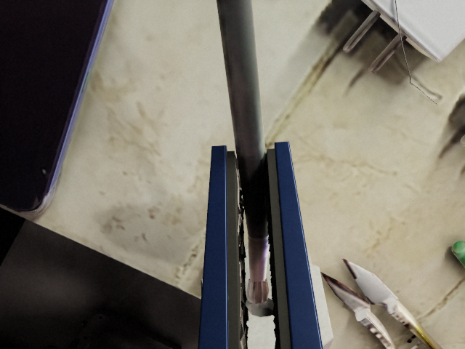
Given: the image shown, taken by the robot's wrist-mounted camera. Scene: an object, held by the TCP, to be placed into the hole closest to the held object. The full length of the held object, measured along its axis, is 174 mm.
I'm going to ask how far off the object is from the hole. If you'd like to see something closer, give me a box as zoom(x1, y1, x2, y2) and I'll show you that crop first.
zoom(200, 240, 300, 340)
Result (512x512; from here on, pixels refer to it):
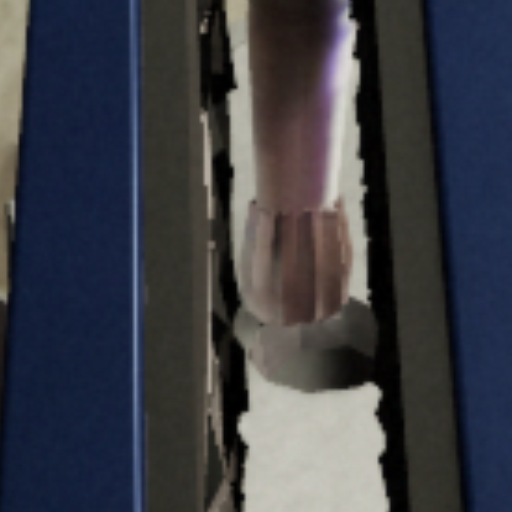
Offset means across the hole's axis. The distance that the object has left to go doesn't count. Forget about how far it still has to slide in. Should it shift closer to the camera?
Yes
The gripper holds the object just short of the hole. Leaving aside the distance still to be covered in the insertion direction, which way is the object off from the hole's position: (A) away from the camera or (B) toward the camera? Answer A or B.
A
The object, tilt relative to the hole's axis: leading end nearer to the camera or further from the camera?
nearer
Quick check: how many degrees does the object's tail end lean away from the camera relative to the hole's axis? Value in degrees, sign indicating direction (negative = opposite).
10.5
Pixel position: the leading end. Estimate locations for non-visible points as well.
[297, 316]
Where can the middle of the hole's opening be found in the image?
[326, 342]
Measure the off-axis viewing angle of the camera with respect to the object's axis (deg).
28.3
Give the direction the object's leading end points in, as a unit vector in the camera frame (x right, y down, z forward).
[0.07, 0.70, 0.71]
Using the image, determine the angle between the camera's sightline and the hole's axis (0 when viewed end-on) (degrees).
17.2
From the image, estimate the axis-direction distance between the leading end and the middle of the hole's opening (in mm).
0.4
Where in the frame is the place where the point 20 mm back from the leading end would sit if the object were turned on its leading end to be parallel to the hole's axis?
[286, 222]
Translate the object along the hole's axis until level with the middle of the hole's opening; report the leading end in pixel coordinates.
[298, 318]
